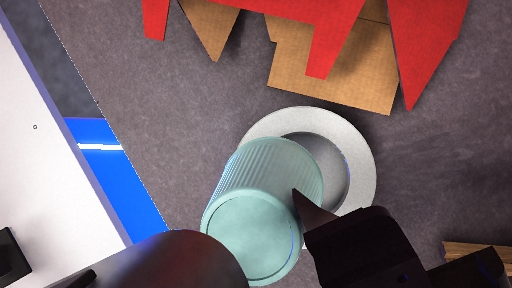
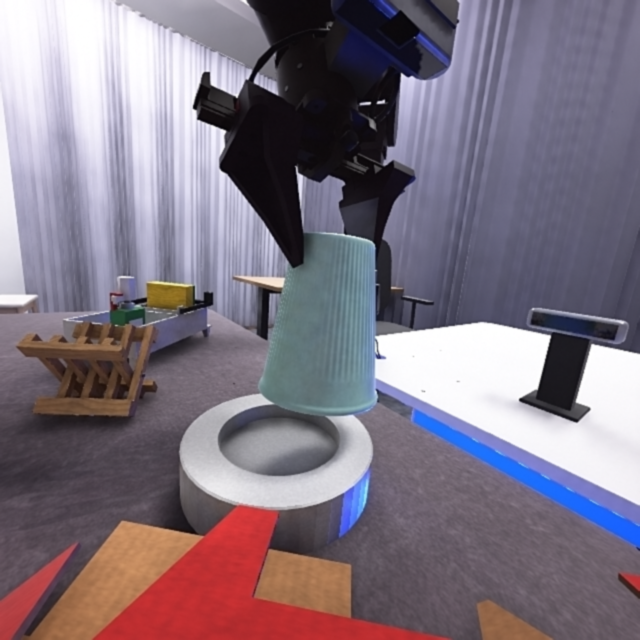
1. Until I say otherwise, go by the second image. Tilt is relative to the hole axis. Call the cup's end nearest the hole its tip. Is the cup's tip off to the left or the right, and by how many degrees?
The left, 2°
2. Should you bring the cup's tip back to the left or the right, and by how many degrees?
The right, 2°
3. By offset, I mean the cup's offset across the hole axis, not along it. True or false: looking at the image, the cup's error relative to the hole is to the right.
True
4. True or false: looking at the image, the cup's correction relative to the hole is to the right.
False
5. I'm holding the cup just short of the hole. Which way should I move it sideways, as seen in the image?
Left.
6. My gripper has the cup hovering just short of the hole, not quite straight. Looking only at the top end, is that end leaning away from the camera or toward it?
Away from the camera.
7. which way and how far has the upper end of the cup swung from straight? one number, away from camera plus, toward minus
+4°
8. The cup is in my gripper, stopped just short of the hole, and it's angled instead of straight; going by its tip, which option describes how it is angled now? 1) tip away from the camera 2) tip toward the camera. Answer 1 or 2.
2
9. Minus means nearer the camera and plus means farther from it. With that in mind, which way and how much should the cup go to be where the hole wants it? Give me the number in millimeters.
-4 mm
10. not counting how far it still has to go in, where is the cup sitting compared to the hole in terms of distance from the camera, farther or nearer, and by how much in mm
farther, 4 mm
